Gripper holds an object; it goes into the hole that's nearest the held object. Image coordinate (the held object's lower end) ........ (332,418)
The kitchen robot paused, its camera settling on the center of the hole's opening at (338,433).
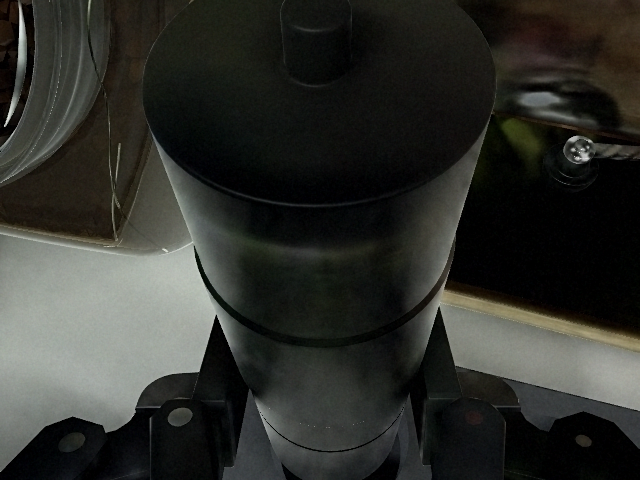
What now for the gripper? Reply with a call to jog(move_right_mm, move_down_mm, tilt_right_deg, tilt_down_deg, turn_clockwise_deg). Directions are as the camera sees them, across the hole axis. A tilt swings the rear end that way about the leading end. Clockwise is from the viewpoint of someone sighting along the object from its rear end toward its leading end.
jog(2.1, 4.2, -1, 5, 0)
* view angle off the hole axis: 9 degrees
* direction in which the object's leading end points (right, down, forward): [0.03, 0.54, 0.84]
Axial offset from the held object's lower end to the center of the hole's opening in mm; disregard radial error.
Hard to tell from nearly end-on: probably 0 to 11 mm. A side view would settle it.
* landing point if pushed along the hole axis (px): (332,420)
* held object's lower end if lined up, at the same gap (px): (338,431)
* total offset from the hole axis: 4.7 mm
